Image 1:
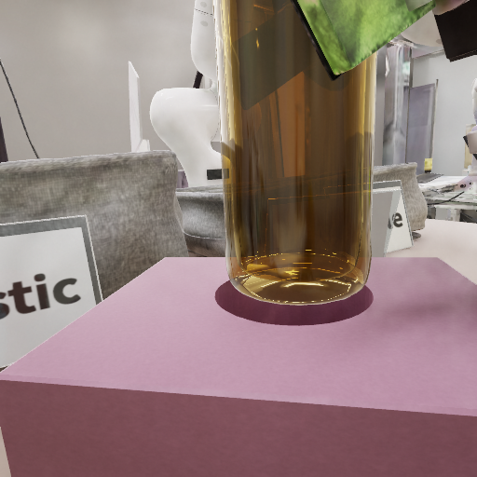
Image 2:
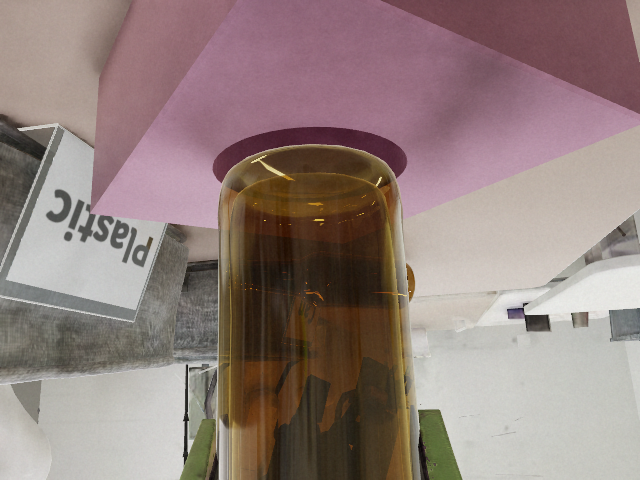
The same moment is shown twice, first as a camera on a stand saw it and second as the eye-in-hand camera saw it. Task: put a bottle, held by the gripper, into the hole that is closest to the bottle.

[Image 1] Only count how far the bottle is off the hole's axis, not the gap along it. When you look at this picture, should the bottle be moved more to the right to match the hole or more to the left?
left

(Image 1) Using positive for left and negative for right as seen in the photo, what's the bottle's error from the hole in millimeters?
-1.9 mm

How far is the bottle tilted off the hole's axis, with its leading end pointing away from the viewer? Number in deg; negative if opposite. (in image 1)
0

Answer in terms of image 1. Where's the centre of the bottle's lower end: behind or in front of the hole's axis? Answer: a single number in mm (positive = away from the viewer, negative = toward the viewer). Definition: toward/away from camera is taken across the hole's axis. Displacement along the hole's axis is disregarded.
1.7

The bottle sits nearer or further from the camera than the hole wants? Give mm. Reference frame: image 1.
Further, 1.7 mm.
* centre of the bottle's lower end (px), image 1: (296, 283)
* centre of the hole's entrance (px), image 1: (291, 291)
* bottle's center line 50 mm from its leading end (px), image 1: (294, 149)
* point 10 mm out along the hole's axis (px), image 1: (290, 265)
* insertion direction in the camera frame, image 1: [0.05, 0.98, 0.21]
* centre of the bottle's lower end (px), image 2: (308, 175)
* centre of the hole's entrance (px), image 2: (310, 171)
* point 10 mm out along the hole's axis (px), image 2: (311, 202)
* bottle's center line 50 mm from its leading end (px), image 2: (315, 345)
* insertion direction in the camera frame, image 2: [-0.05, -0.97, 0.25]
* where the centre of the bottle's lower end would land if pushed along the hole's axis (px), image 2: (308, 168)
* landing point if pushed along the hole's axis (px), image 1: (296, 289)
